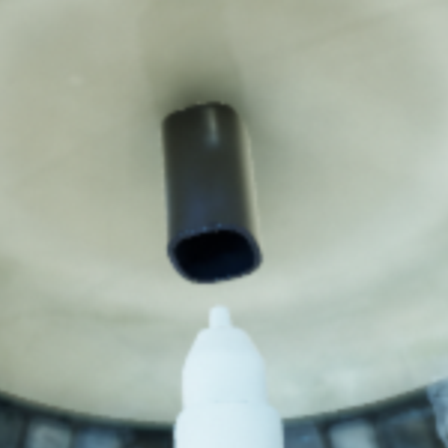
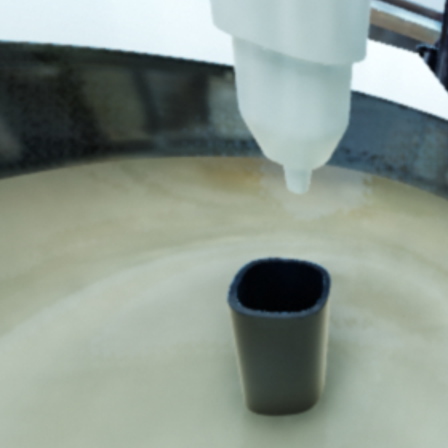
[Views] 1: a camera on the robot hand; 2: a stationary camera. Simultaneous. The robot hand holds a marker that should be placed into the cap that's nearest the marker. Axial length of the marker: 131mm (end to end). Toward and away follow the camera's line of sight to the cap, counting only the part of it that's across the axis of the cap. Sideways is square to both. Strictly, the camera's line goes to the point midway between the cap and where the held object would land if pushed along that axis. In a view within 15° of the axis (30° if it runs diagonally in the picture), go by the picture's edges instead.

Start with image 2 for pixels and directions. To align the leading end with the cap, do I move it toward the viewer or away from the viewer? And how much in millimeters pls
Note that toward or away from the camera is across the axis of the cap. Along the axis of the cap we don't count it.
6.3 mm toward
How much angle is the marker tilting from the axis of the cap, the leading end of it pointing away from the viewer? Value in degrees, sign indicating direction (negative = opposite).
0.5
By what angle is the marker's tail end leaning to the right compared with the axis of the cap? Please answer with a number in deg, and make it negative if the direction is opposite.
-0.5
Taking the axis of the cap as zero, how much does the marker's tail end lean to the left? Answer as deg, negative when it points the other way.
0.5
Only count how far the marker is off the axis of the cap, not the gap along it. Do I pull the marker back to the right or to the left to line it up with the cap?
left
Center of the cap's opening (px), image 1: (215, 255)
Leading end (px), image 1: (219, 308)
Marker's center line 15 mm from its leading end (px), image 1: (224, 377)
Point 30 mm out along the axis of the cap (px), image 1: (225, 382)
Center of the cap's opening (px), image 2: (282, 285)
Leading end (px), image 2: (298, 191)
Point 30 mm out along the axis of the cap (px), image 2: (278, 143)
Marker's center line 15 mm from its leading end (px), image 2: (297, 111)
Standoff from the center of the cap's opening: 18.2 mm
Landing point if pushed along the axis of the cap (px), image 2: (298, 265)
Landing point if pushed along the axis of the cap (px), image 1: (212, 233)
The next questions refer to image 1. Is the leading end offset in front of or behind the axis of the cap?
In front
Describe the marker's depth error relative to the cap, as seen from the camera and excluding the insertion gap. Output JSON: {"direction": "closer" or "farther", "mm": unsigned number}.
{"direction": "closer", "mm": 7.0}
